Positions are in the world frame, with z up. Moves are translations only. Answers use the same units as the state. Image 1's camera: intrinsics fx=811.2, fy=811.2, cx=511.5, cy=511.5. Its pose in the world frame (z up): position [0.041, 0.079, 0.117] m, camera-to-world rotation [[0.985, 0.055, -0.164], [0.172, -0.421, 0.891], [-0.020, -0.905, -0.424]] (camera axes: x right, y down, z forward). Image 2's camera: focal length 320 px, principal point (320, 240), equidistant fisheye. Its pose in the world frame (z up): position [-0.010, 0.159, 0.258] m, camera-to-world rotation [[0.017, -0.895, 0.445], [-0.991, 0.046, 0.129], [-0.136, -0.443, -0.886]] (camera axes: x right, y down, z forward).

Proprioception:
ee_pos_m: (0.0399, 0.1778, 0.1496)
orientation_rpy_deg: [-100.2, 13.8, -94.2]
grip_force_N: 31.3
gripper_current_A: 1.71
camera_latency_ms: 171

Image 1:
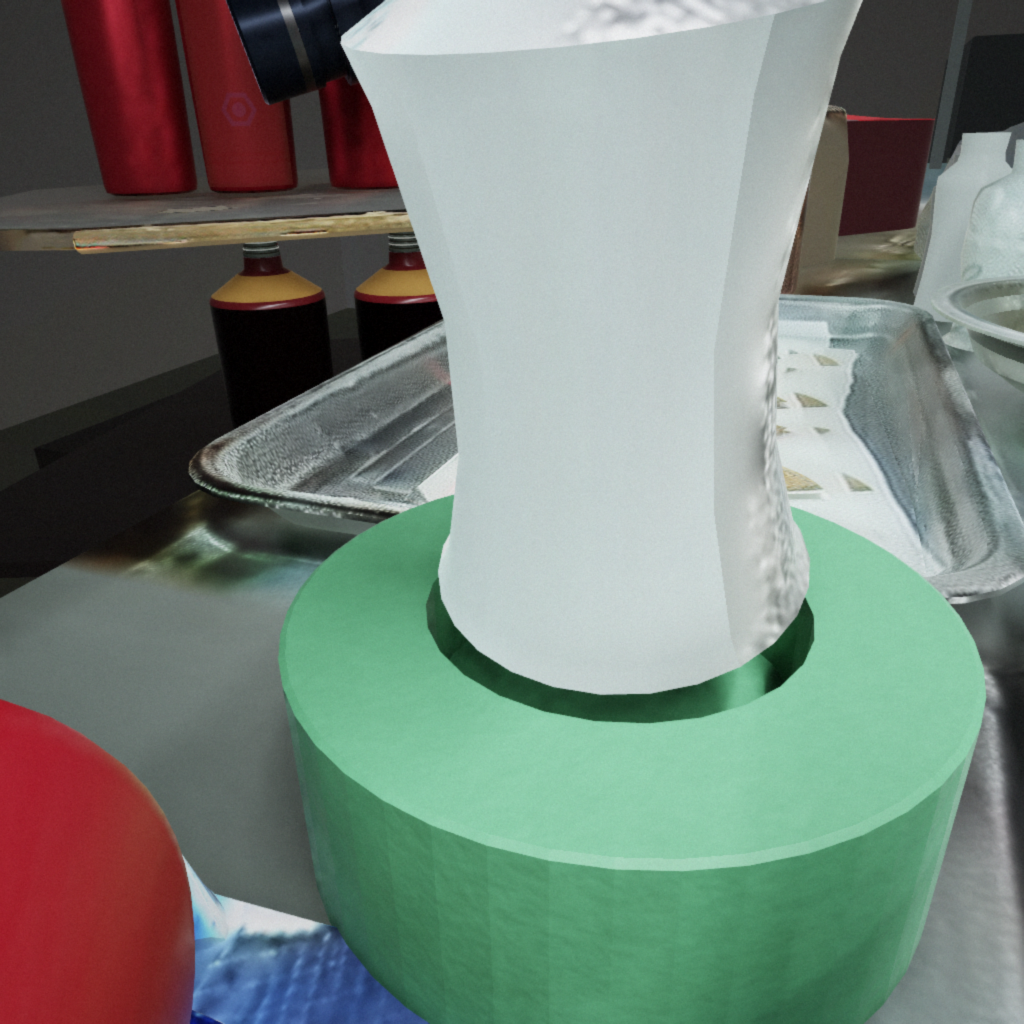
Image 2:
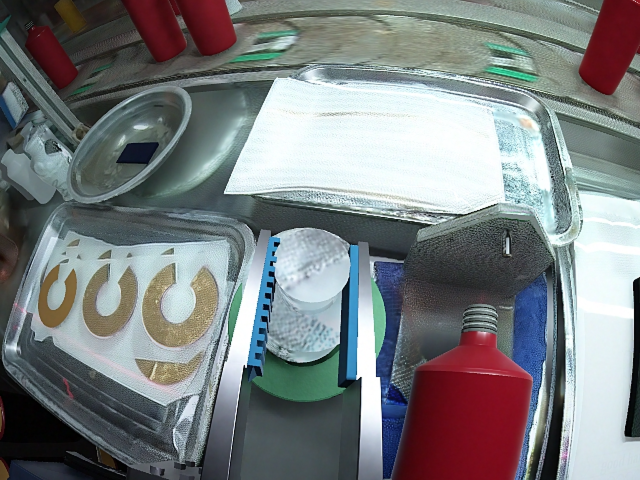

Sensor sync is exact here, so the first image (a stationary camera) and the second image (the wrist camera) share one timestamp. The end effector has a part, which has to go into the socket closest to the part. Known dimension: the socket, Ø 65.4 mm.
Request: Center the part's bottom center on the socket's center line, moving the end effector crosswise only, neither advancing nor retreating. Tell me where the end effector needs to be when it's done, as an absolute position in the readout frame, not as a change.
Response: (0.0398, 0.1777, 0.1496)
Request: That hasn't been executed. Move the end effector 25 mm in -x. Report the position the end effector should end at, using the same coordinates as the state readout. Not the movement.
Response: (0.0149, 0.1778, 0.1496)
